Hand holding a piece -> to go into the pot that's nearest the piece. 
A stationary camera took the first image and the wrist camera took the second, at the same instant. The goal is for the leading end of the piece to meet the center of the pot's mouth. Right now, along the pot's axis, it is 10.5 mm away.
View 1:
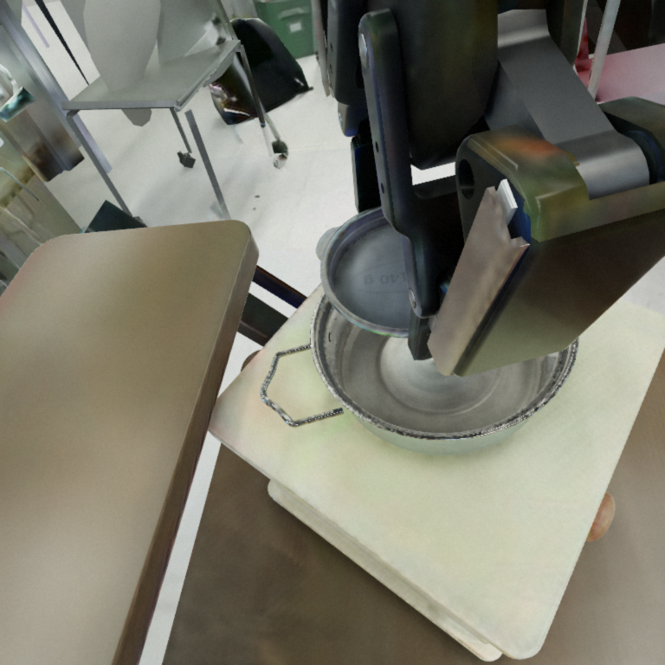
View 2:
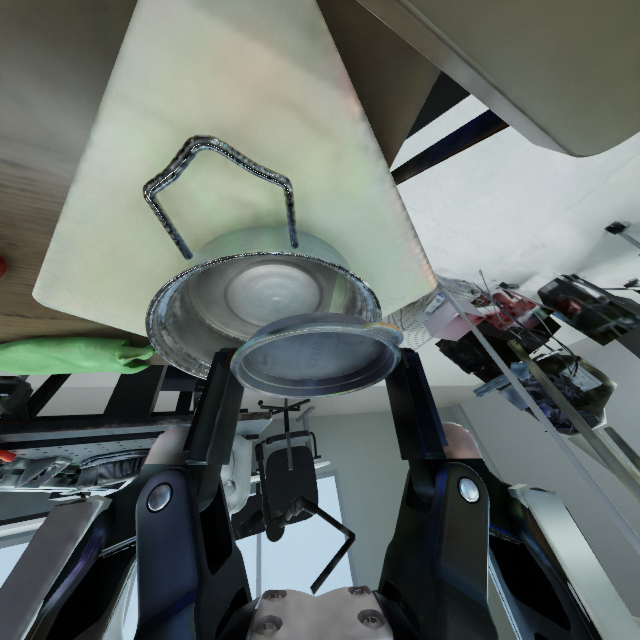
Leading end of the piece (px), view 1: (407, 275)
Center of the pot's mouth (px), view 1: (435, 319)
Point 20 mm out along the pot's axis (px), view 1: (435, 283)
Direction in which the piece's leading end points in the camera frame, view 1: [0.14, 0.54, 0.83]
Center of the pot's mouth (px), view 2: (278, 344)
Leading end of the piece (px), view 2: (316, 354)
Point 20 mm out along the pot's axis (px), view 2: (280, 385)
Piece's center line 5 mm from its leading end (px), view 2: (317, 364)
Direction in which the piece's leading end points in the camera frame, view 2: [-0.08, -0.80, 0.60]
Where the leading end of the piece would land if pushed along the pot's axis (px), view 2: (312, 334)
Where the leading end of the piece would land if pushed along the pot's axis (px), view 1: (408, 293)
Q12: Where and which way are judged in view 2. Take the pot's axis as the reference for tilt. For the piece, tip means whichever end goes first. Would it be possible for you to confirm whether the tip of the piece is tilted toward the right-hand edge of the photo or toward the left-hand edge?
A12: It is tilted toward the right-hand edge.
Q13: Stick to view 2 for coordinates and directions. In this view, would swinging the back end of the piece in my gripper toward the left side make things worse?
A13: Yes
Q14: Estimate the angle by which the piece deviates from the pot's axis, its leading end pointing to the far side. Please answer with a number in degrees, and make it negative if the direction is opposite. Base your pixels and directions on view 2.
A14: -1.6
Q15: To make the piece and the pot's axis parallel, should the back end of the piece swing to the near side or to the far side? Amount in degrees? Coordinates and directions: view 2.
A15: 1.6° to the near side
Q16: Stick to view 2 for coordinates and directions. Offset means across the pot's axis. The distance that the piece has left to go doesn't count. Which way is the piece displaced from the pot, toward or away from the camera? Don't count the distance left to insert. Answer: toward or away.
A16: toward
